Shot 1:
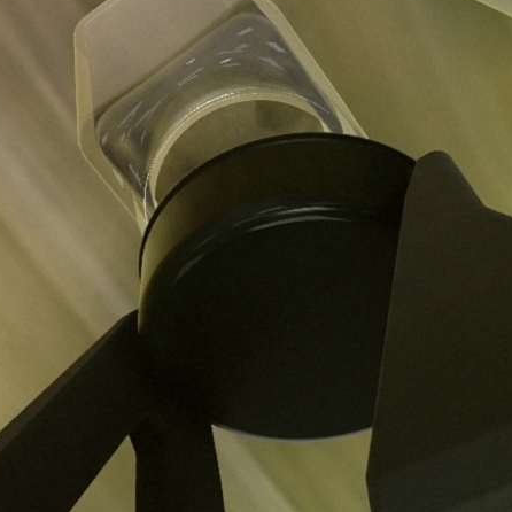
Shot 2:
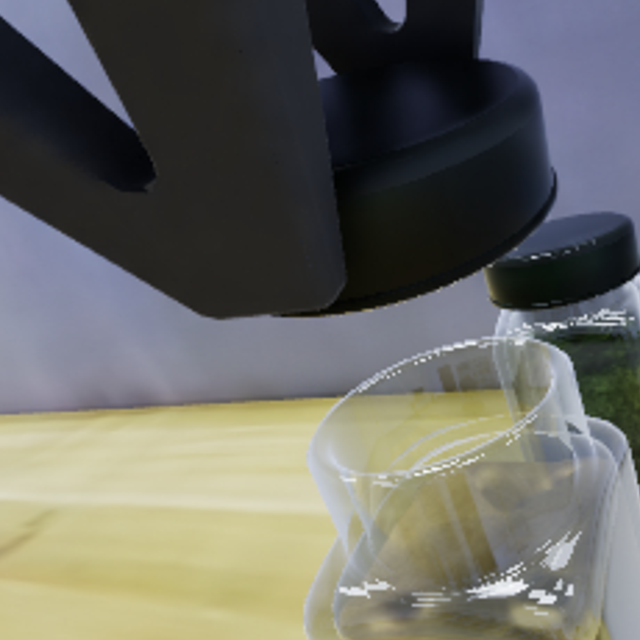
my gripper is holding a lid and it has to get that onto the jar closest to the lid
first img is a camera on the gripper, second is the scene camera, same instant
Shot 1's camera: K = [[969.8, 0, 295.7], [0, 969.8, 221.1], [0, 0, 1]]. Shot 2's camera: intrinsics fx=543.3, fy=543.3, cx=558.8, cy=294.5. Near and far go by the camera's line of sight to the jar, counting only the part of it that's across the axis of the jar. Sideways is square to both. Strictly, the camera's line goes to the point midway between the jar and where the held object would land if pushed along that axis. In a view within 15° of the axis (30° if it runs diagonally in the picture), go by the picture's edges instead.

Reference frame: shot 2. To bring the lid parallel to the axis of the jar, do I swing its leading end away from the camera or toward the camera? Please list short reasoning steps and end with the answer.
If it were straight, the lid would be seen about 84° from end-on
It's seen about 66° from end-on
Its rear end leans 84 - 66 = 18° toward the camera, so its leading end points away from the camera
Final answer: toward
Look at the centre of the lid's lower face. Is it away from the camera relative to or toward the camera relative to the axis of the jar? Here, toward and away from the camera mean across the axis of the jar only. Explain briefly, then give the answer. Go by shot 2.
Shot 2: leading end at [390, 211], jar at [441, 393]
Shot 1: leading end at [303, 266], jar at [256, 198]
Let g be the gap along the axis, d the offset away from shot 2's camera, and s the offset to the right in shot 2
s ≈ 1.4 mm
In shot 2 it looks 24.1 mm out along the axis: 0.91 g + 0.42 d = 24.1
In shot 1 it looks 10.8 mm out along the axis: 0.41 g - 0.63 d + 0.66 s = 10.8
Solving: g = 25.9 mm, d = 1.2 mm
Final answer: away
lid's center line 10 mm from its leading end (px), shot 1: [310, 319]
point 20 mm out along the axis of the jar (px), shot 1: [281, 252]
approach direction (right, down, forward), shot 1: [-0.21, -0.39, 0.89]
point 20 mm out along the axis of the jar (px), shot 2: [395, 260]
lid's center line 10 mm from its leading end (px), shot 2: [363, 136]
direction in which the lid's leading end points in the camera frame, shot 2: [0.13, 0.80, 0.59]
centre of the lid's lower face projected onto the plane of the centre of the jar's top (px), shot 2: [450, 386]
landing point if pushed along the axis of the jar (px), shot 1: [267, 194]
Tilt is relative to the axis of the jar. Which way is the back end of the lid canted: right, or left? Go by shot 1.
It's canted left.
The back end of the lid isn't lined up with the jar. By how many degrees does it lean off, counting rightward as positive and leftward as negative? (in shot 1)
-13°
